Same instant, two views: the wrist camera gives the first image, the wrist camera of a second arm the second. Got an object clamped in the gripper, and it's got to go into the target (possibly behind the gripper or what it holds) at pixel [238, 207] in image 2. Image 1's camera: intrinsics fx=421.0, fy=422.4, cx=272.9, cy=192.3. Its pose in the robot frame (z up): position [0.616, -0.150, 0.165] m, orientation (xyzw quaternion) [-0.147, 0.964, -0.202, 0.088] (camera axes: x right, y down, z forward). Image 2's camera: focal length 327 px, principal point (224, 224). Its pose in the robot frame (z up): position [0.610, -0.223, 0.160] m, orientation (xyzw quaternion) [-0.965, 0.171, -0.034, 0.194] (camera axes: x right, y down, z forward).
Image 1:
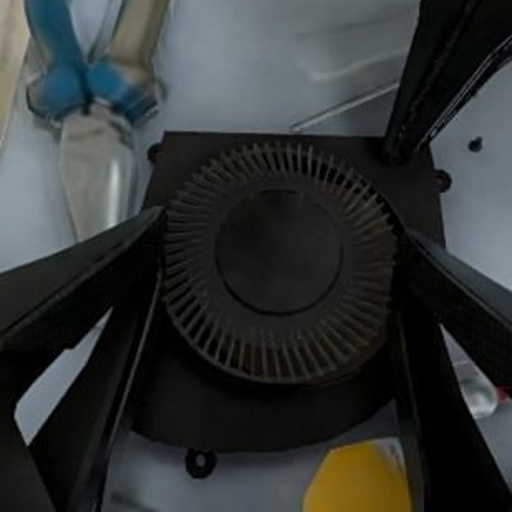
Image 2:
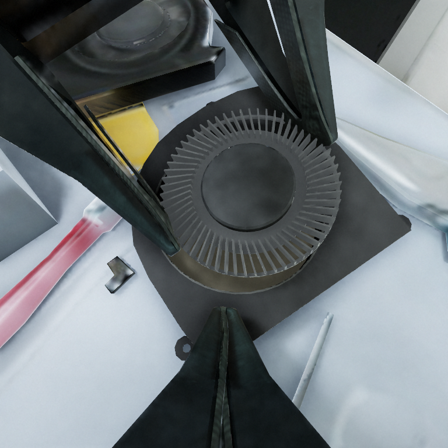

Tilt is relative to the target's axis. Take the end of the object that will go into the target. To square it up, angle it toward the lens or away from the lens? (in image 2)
Toward the lens
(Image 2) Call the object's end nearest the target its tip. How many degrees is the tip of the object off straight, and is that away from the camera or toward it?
5.0°, away from the camera
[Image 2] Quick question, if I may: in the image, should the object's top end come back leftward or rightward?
It should come back 7.9° rightward.
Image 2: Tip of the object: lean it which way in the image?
Left
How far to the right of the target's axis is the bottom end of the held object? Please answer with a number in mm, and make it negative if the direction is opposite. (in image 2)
3
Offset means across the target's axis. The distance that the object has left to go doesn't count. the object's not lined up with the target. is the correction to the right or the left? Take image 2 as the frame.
to the left
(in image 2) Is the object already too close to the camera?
No
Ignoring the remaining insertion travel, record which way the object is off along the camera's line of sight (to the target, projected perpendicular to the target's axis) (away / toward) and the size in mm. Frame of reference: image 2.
Away, 3 mm
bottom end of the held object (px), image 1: (278, 253)
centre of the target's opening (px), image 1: (296, 261)
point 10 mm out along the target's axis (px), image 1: (294, 250)
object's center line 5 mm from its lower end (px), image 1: (279, 248)
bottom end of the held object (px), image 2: (248, 190)
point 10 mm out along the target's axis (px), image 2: (239, 194)
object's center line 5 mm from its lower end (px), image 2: (247, 183)
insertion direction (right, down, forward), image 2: [0.00, 0.39, 0.92]
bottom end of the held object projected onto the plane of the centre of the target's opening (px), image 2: (246, 201)
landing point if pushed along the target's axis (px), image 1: (281, 262)
